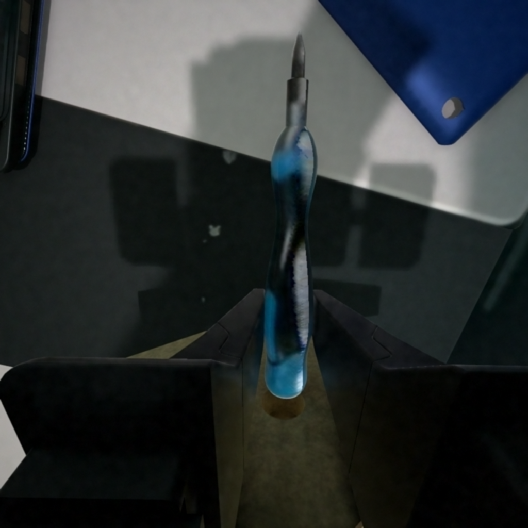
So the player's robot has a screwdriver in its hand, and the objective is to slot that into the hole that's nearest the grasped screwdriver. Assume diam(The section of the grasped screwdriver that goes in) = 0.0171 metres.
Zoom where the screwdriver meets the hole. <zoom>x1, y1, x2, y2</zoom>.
<zoom>110, 220, 380, 490</zoom>
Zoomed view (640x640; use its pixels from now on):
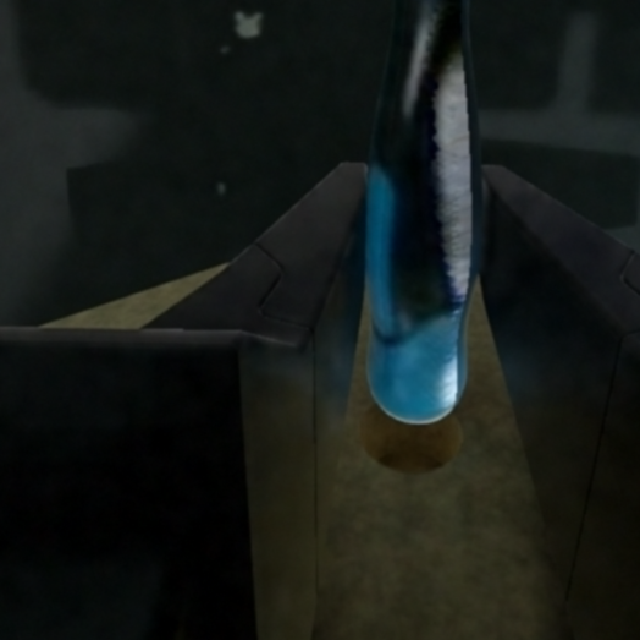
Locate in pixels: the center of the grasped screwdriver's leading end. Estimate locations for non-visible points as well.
(415, 397)
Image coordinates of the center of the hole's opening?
(410, 430)
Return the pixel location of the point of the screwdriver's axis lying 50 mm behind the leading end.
(427, 134)
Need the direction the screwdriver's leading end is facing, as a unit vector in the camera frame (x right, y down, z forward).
[-0.01, 0.93, 0.36]
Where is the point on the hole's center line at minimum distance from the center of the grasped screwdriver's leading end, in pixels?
(410, 412)
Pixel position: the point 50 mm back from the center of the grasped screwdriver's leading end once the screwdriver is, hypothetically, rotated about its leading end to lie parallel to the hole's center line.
(422, 125)
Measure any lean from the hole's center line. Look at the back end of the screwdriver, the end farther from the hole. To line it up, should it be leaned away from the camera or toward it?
Away
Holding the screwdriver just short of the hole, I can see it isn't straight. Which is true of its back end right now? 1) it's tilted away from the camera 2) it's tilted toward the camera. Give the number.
2
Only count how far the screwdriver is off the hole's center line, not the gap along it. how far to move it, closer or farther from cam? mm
closer, 4 mm
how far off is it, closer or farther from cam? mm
farther, 4 mm
